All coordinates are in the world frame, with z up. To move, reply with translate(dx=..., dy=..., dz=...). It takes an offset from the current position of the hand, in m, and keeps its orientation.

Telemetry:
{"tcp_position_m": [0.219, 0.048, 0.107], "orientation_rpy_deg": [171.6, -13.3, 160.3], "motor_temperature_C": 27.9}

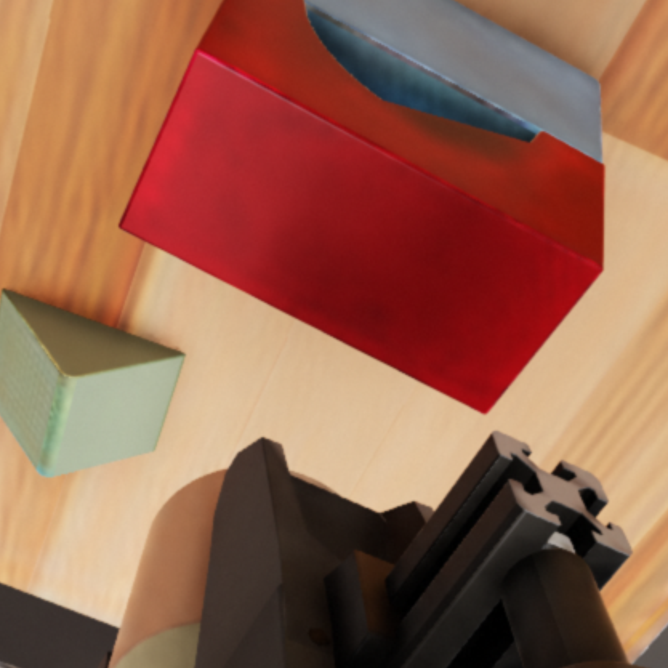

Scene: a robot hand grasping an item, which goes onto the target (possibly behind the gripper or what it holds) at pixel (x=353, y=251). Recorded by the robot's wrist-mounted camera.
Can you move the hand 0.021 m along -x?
translate(dx=-0.021, dy=0.000, dz=0.000)
